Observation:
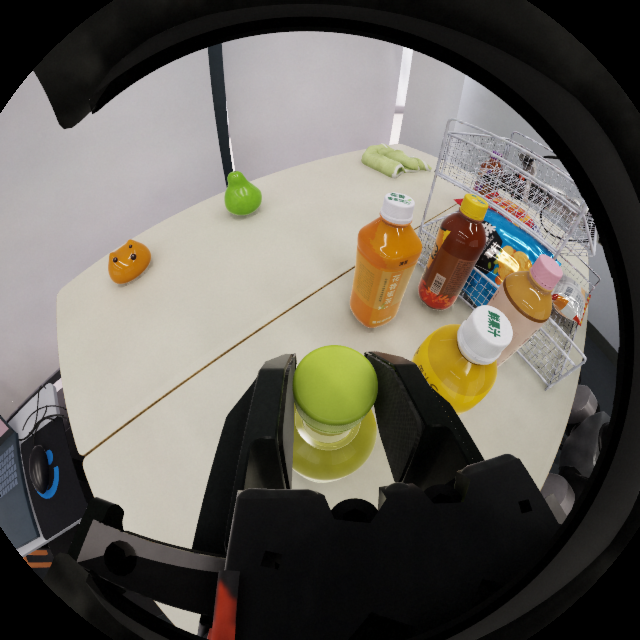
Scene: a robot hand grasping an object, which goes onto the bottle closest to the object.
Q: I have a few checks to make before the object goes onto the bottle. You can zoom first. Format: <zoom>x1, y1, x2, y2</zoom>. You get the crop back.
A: <zoom>250, 350, 380, 480</zoom>
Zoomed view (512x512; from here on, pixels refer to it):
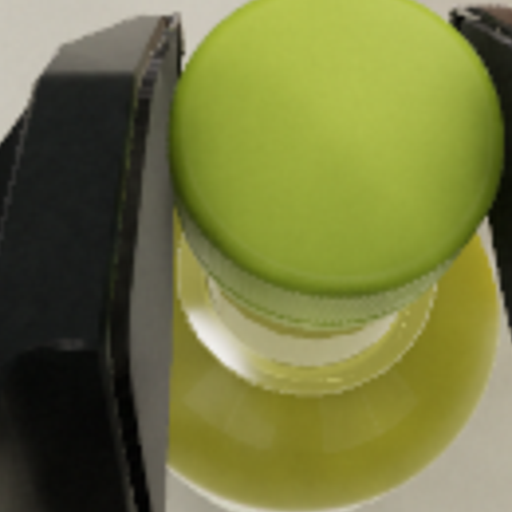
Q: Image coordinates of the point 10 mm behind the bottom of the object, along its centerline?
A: (331, 155)
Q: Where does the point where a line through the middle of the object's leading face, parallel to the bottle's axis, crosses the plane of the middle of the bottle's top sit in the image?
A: (319, 211)
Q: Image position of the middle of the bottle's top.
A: (314, 229)
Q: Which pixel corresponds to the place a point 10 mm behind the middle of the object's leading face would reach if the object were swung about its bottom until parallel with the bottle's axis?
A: (329, 149)
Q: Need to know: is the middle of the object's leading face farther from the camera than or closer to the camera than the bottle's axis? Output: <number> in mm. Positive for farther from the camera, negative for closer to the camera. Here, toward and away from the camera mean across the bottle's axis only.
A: 2.0
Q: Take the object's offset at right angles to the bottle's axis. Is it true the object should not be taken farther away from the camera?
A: Yes
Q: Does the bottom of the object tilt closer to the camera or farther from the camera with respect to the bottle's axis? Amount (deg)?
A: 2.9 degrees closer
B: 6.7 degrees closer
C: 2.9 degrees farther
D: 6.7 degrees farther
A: C
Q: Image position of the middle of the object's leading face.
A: (324, 185)
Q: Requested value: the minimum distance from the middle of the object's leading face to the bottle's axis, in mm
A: 2.0
